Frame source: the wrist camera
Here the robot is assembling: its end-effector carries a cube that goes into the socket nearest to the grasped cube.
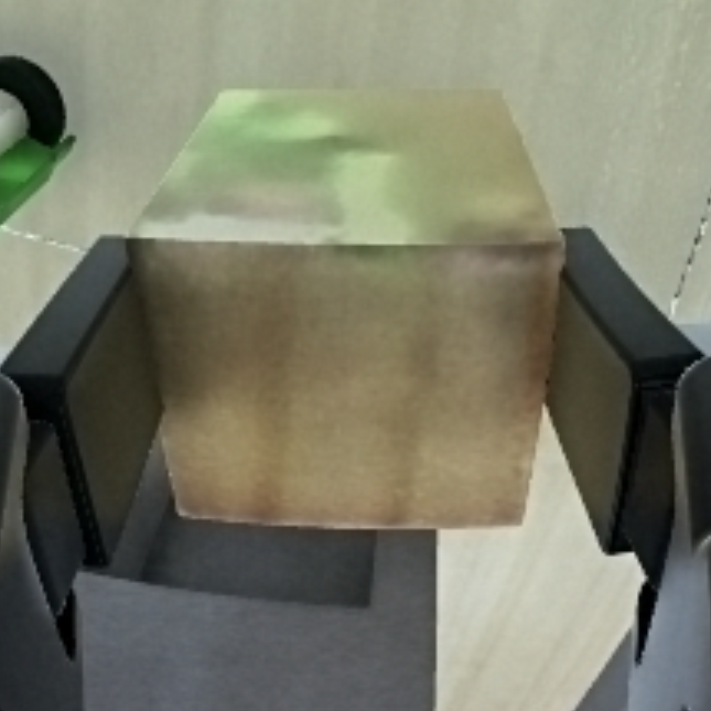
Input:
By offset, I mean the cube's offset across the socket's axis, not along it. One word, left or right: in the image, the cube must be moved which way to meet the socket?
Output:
left
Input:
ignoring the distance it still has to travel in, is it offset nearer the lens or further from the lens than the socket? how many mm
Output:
nearer the lens, 7 mm
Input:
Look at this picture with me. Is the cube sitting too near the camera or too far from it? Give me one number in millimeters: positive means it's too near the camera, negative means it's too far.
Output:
+7 mm
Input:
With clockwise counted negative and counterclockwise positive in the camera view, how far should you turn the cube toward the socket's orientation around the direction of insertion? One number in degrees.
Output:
-2°
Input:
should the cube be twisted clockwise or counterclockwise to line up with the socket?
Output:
clockwise
